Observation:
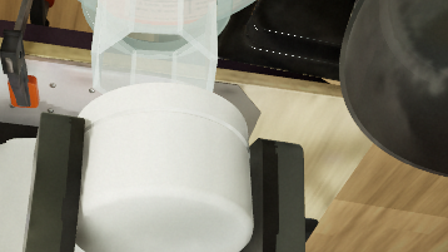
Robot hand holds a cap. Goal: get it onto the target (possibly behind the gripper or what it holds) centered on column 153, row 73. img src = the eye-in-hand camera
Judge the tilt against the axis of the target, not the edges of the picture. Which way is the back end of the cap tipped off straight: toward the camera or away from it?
The back end is tipped away from the camera.
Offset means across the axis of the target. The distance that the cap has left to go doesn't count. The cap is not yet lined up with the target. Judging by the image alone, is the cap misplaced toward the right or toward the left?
Toward the right
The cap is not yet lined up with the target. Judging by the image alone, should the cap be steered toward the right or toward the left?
Toward the left
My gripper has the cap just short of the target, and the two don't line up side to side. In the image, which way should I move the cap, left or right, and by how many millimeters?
Left, 1.8 mm
